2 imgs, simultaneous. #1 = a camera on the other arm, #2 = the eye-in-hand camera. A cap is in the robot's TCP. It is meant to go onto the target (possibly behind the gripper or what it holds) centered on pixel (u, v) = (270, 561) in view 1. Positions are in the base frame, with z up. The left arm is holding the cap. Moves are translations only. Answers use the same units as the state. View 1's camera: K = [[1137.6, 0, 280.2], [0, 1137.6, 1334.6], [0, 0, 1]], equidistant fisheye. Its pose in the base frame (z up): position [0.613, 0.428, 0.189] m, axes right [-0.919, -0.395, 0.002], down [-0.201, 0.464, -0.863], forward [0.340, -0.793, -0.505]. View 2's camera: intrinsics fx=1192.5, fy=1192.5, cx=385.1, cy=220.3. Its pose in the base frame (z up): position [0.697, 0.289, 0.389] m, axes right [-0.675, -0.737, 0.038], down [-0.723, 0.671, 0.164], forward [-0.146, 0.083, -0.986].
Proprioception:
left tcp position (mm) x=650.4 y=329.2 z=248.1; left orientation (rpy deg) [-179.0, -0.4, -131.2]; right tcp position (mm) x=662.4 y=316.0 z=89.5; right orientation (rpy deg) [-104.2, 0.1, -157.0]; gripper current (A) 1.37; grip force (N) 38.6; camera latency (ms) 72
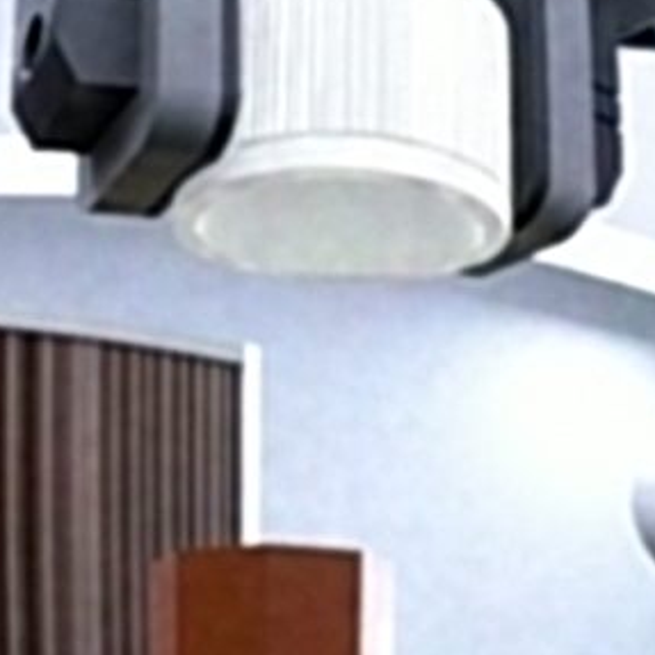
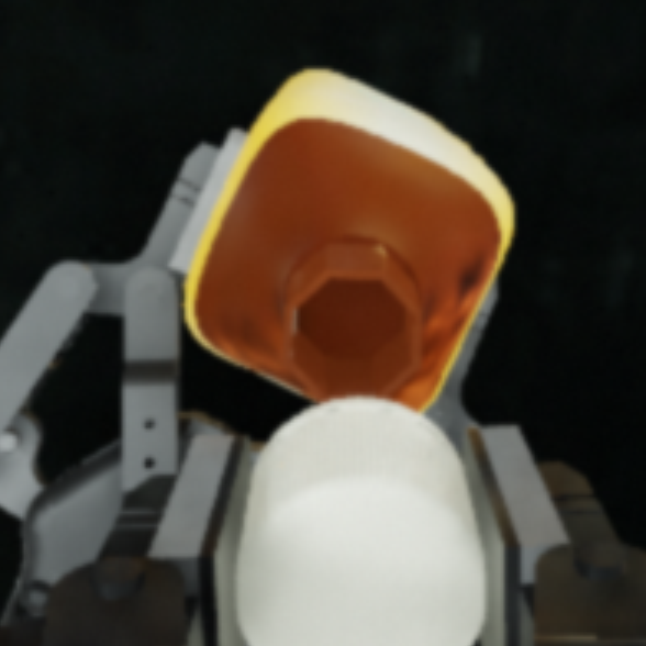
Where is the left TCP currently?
x=650.4 y=329.2 z=248.1
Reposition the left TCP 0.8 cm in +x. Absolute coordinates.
x=658.4 y=329.2 z=248.1
